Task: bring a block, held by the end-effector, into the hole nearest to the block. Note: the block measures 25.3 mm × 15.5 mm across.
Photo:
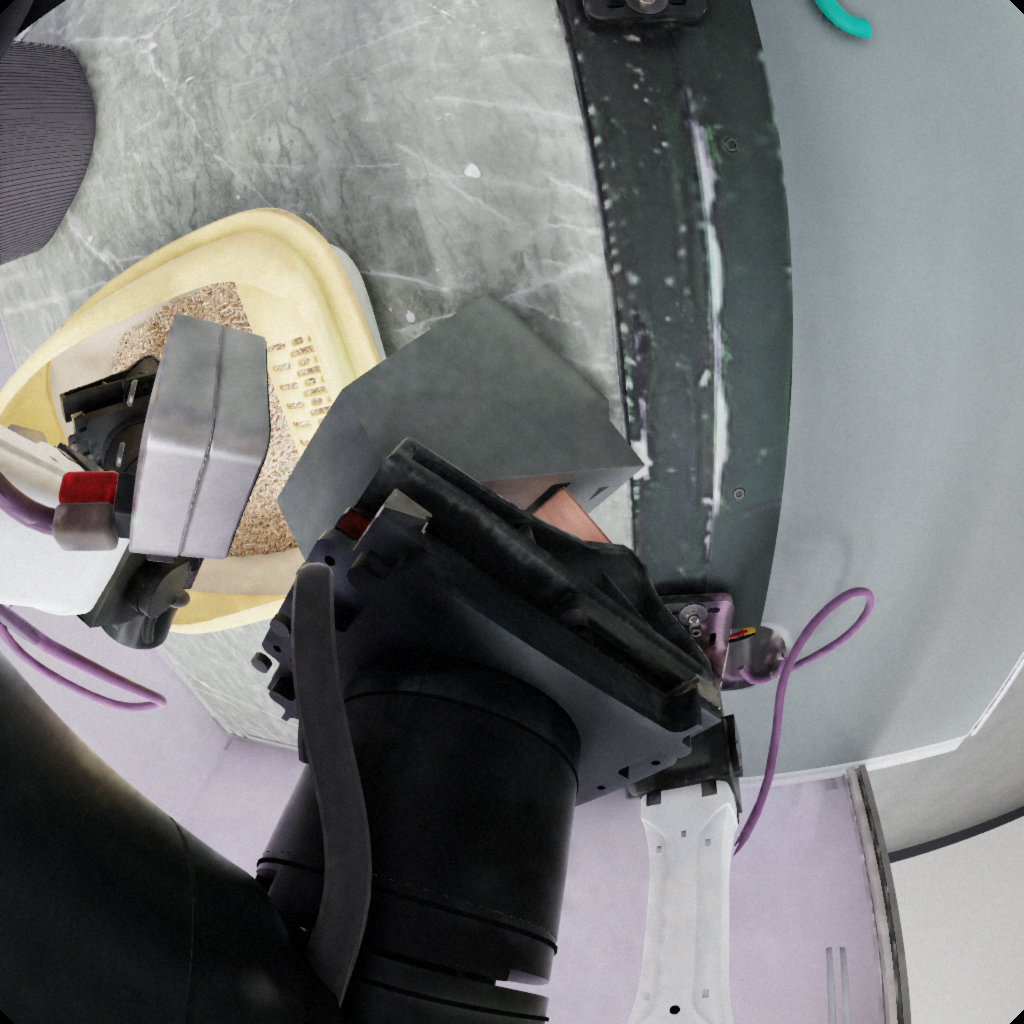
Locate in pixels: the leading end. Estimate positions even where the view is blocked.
(543, 507)
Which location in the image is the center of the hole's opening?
(540, 503)
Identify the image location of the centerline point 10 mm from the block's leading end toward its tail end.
(558, 525)
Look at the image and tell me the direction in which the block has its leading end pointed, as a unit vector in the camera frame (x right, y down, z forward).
[-0.62, -0.75, 0.22]
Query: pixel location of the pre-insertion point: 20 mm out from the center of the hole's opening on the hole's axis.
(567, 541)
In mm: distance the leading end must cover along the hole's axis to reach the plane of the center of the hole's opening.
2.2 mm
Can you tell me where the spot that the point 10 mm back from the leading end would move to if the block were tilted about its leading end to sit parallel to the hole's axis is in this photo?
(556, 526)
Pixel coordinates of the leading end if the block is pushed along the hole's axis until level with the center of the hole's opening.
(540, 503)
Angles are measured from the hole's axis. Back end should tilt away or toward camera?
toward
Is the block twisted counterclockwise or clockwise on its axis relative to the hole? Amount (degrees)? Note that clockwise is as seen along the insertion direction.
Clockwise, 23 degrees
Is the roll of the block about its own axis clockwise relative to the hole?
Yes
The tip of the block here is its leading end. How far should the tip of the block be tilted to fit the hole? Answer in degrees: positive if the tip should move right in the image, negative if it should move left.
+5°
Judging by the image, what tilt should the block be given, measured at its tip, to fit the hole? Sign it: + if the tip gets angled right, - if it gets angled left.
5°
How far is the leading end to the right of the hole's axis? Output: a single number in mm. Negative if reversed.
-0.1
